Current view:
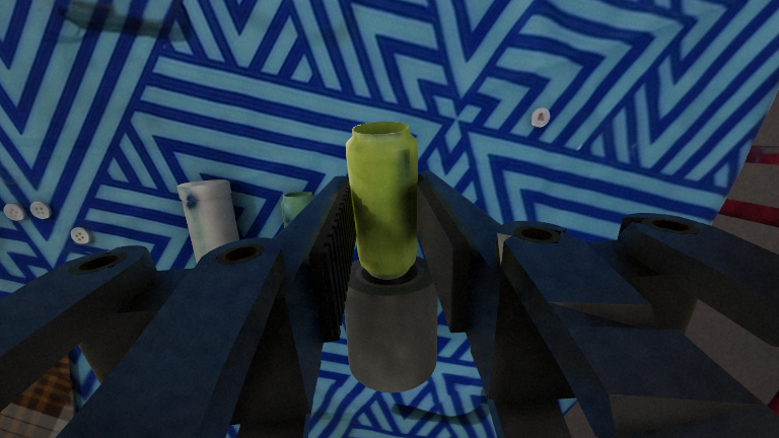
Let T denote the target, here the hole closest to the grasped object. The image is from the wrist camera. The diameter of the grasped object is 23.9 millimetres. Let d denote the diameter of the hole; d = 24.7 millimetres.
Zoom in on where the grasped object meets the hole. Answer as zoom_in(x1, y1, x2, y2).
zoom_in(260, 80, 520, 340)
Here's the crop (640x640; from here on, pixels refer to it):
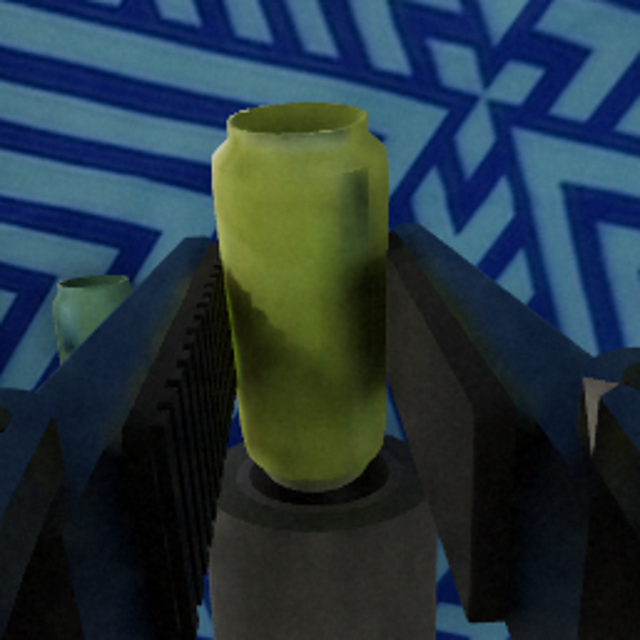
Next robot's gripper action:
Swing the grasped object's rear end 15° to the far side, pivoting on its leading end. Move the grasped object 1 mm right and 2 mm to the far side. Then guide it straight in.
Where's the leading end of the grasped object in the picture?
(315, 454)
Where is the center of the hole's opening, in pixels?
(319, 470)
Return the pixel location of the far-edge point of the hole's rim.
(318, 442)
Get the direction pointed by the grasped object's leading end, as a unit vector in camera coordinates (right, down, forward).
[0.04, 0.86, 0.51]
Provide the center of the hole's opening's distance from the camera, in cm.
12.4 cm
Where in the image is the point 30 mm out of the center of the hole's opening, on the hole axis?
(314, 303)
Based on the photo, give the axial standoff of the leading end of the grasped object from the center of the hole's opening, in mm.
4 mm
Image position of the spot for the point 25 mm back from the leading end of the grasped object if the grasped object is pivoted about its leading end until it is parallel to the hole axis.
(310, 311)
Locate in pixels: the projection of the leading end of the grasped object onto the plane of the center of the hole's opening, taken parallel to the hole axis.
(316, 477)
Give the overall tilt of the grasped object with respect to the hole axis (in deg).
15°
